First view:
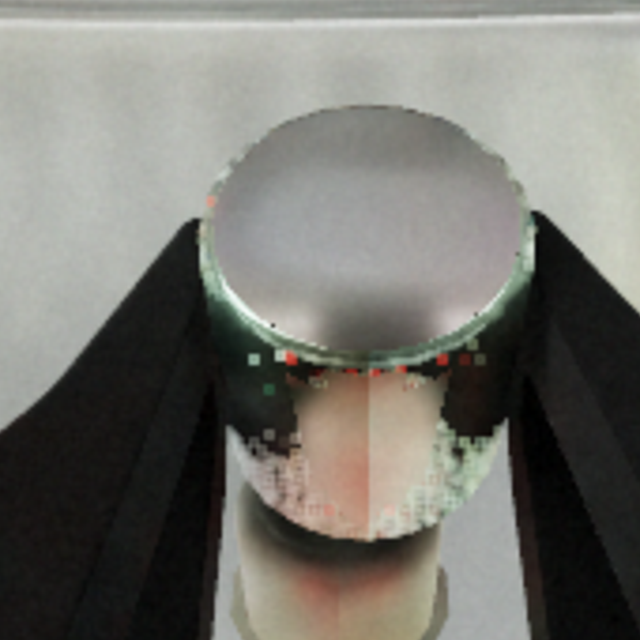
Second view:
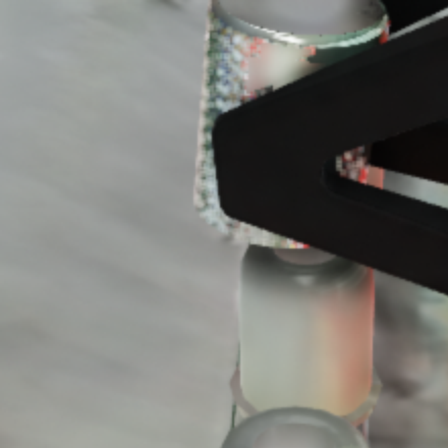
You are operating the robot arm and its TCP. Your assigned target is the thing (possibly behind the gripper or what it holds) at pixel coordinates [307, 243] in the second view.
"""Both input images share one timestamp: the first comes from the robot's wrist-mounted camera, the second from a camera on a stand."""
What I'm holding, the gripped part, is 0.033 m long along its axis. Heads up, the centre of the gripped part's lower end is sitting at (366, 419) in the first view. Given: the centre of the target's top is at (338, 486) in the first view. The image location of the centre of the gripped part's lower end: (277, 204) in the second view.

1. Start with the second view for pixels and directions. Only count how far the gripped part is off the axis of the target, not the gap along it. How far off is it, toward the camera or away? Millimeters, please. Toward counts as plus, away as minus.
-2.7 mm

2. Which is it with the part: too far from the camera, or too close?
Too far from the camera, 2.7 mm.

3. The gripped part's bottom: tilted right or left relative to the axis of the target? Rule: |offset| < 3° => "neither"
left

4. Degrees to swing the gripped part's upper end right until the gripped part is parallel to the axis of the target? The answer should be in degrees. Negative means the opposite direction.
-5
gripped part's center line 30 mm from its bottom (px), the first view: (367, 237)
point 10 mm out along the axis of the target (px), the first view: (338, 433)
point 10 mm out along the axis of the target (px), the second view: (308, 184)
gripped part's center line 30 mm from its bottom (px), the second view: (298, 17)
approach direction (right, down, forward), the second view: [0.00, 0.84, 0.54]
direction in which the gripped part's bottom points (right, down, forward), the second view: [-0.08, 0.83, 0.56]
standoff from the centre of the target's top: 5.2 mm
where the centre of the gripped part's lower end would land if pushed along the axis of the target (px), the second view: (277, 234)
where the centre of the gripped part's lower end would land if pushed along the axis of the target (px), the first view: (365, 446)

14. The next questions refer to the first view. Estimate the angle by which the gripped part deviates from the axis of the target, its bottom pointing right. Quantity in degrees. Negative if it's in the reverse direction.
+1

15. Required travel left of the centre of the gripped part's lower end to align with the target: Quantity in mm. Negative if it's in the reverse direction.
+2.5

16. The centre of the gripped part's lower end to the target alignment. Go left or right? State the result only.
left

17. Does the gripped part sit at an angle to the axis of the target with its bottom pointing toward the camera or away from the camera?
away

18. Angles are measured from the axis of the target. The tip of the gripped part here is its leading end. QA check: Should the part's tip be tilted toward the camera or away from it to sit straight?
The tip should be tilted 5° toward the camera.
